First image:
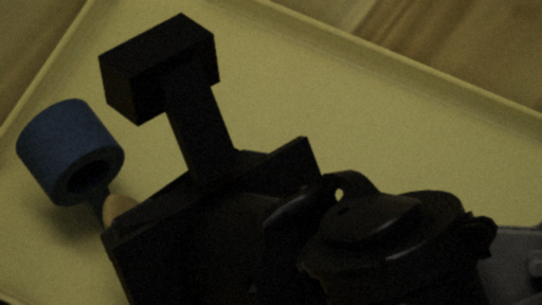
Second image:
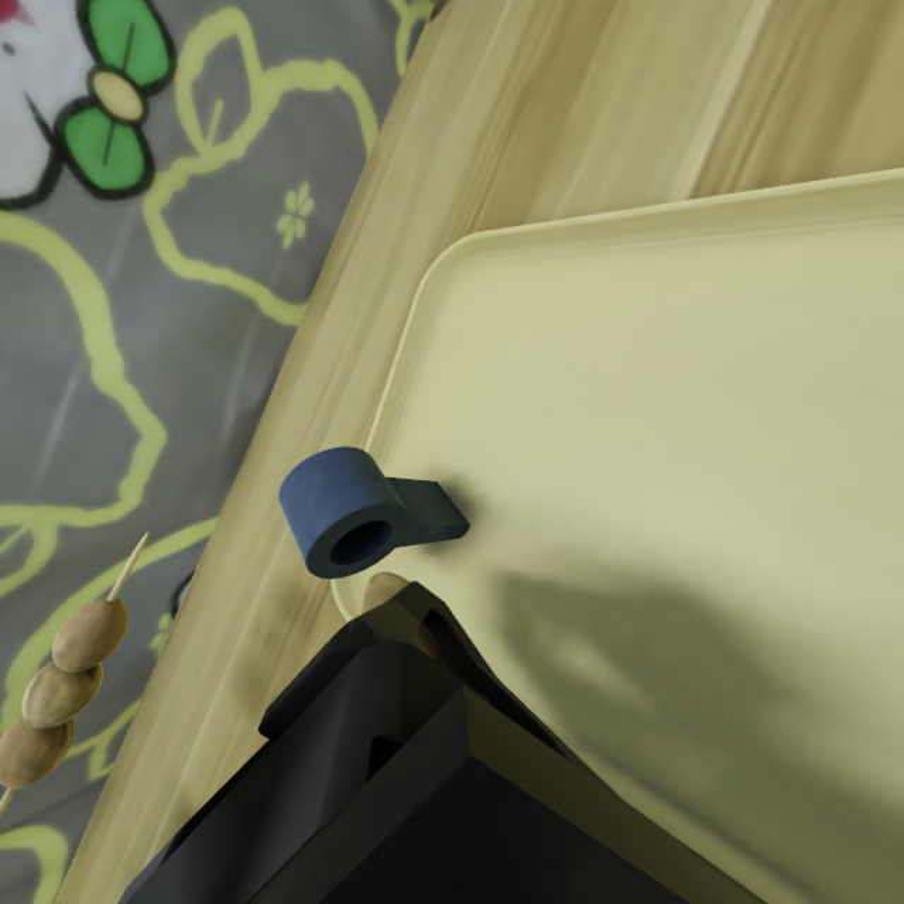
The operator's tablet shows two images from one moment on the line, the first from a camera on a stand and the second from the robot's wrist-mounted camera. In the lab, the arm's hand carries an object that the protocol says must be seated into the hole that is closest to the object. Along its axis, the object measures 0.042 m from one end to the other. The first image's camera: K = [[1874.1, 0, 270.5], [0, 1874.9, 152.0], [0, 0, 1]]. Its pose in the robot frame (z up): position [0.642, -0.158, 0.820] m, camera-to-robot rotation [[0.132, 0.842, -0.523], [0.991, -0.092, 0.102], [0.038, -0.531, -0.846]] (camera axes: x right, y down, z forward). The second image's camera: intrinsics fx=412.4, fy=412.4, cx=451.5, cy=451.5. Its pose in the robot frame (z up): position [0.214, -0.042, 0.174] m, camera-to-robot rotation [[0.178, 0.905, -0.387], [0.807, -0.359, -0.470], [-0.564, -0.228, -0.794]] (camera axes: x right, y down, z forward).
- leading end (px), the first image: (110, 195)
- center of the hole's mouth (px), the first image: (88, 176)
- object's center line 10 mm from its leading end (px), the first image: (121, 211)
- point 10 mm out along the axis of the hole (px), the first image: (99, 191)
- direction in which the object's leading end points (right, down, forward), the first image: [-0.52, -0.76, 0.40]
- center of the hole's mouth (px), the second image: (361, 542)
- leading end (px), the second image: (375, 574)
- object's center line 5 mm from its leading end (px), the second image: (382, 587)
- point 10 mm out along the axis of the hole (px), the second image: (372, 563)
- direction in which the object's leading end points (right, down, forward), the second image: [-0.51, -0.69, 0.51]
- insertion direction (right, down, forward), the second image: [-0.53, -0.63, 0.56]
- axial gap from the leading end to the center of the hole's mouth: 16.6 mm
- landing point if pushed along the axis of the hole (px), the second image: (356, 538)
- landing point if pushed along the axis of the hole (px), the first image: (91, 170)
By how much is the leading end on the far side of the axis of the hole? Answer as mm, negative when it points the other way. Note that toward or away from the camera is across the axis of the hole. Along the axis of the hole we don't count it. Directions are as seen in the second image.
-4.5
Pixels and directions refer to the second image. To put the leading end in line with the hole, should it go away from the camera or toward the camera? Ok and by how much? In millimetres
away, 4.5 mm
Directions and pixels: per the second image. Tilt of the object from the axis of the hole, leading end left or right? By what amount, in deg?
right, 2°
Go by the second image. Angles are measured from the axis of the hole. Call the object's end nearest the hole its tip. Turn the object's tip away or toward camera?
away
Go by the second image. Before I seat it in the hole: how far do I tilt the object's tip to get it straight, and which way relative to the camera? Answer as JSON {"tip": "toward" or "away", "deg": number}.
{"tip": "away", "deg": 4}
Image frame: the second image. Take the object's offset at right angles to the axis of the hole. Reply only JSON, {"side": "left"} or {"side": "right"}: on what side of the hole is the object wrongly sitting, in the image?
{"side": "left"}
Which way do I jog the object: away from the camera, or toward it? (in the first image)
away
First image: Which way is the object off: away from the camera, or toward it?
toward
